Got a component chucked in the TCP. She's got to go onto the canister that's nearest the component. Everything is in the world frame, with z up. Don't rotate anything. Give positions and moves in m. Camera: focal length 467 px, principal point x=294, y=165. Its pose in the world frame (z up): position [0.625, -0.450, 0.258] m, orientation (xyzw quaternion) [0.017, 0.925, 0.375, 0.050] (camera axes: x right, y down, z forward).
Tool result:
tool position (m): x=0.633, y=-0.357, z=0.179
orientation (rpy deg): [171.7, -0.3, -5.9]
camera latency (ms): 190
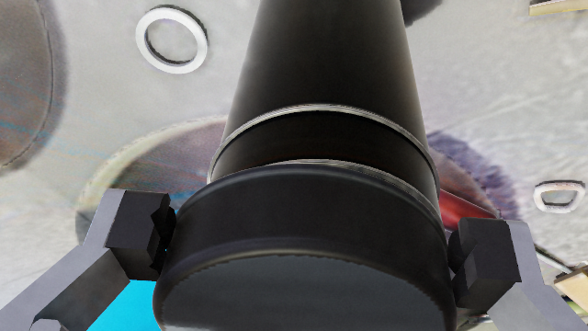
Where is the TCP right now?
x=0.633, y=-0.357, z=0.179
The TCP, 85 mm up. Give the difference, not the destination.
x=0.000, y=0.000, z=0.085
